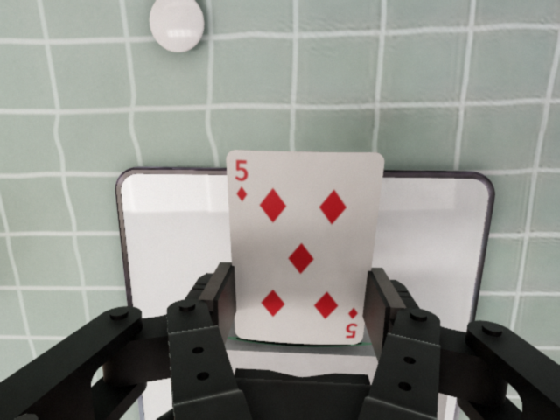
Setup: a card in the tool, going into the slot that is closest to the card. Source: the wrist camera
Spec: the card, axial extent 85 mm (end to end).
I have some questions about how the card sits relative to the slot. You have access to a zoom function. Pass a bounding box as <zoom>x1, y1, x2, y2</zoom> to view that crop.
<zoom>150, 100, 460, 410</zoom>
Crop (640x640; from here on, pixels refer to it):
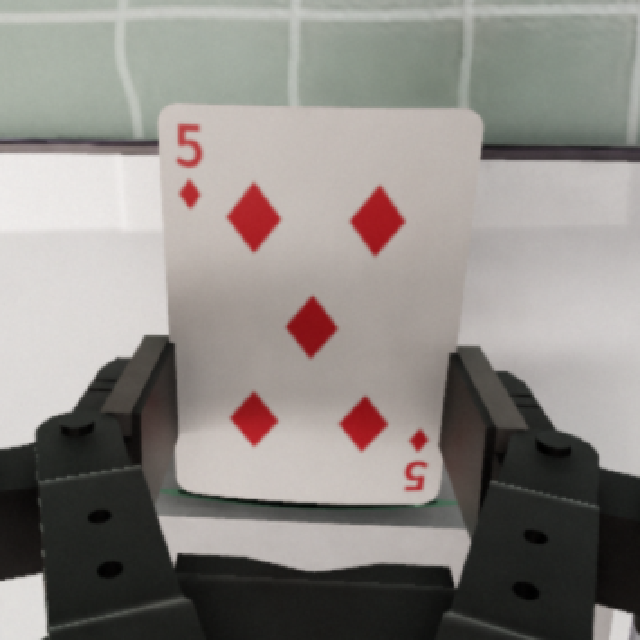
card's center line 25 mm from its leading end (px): (309,402)
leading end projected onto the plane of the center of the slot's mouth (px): (305,519)
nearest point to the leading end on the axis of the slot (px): (307,482)
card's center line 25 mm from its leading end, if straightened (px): (308,392)
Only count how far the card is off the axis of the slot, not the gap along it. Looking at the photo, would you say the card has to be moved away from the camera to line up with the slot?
Yes
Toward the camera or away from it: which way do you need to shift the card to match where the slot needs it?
Away
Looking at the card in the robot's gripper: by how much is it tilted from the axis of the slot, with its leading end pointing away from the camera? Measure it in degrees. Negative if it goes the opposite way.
9
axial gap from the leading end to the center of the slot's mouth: 5 mm
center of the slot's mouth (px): (306,501)
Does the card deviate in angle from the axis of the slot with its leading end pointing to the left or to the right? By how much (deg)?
0°
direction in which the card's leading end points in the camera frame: [-0.01, 0.92, 0.39]
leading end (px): (306,499)
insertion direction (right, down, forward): [-0.01, 0.97, 0.24]
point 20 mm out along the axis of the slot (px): (308,420)
